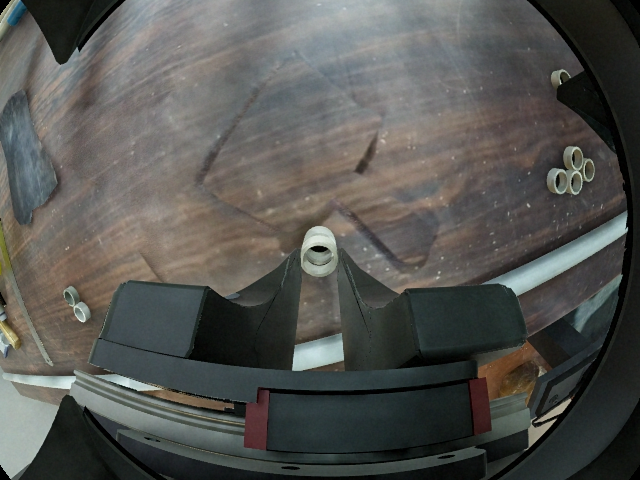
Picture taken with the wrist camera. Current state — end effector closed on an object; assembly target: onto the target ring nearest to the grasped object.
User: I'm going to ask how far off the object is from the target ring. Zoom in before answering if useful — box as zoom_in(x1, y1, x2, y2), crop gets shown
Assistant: zoom_in(270, 200, 370, 300)
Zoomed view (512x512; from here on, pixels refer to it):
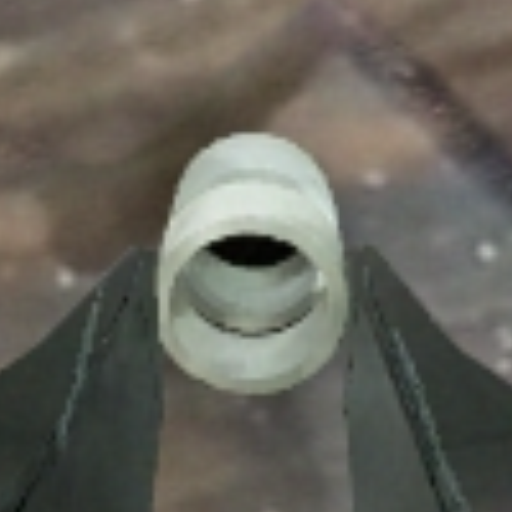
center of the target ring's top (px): (252, 250)
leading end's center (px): (252, 268)
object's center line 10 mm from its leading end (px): (249, 305)
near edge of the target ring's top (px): (257, 166)
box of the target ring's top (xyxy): [164, 165, 340, 332]
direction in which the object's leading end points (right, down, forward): [0.03, -0.36, 0.93]
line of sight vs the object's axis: 24 degrees
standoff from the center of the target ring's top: 11 mm
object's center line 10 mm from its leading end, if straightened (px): (250, 300)
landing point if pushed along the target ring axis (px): (254, 238)
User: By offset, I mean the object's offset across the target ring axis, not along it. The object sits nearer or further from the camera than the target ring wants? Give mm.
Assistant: Nearer, 2 mm.
